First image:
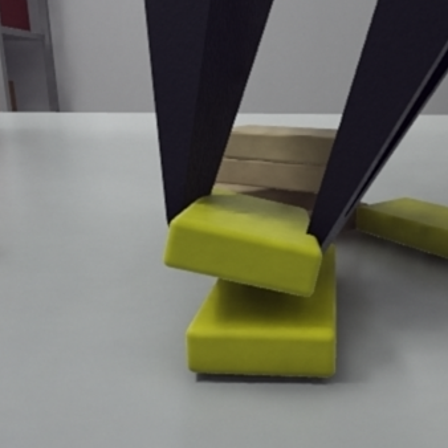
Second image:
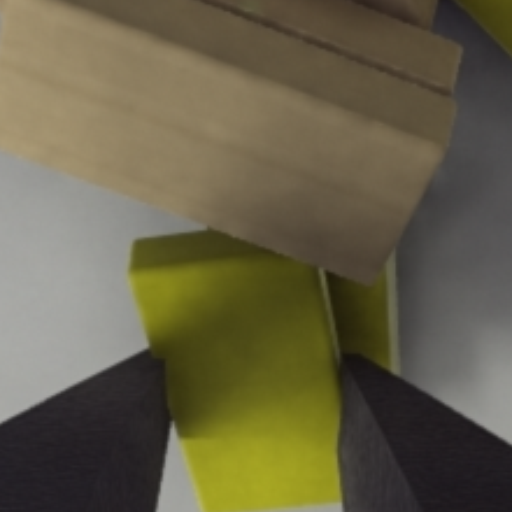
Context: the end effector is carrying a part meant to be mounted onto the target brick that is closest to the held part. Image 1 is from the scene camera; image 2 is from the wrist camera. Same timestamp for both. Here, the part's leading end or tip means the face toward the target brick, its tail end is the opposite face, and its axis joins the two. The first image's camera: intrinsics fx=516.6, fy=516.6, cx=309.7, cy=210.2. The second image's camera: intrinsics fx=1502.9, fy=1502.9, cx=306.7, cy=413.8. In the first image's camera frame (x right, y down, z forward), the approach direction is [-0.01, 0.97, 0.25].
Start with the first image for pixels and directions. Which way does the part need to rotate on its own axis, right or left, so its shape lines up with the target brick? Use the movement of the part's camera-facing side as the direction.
Left
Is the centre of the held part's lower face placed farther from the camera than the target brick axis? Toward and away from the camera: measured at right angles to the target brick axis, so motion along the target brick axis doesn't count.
Yes
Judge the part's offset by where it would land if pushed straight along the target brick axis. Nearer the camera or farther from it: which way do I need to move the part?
Nearer the camera.
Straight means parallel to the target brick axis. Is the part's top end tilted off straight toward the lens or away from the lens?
Away from the lens, 5 degrees.
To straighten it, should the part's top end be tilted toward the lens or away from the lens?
Toward the lens, 5 degrees.
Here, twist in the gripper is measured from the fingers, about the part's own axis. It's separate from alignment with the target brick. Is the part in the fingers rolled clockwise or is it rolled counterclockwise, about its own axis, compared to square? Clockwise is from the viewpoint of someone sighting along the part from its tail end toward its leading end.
Counterclockwise
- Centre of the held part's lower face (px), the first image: (246, 250)
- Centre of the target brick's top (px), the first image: (274, 276)
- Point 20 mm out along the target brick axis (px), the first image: (273, 165)
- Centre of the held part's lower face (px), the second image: (254, 358)
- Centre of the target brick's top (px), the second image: (301, 337)
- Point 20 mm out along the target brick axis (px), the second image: (266, 466)
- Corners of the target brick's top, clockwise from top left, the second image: (199, 208), (386, 229), (389, 448), (232, 426)
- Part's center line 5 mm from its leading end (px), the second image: (253, 386)
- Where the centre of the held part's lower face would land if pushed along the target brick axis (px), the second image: (262, 330)
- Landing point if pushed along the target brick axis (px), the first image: (247, 274)
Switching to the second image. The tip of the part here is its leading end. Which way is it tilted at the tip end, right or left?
left
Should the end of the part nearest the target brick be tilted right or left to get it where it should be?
right
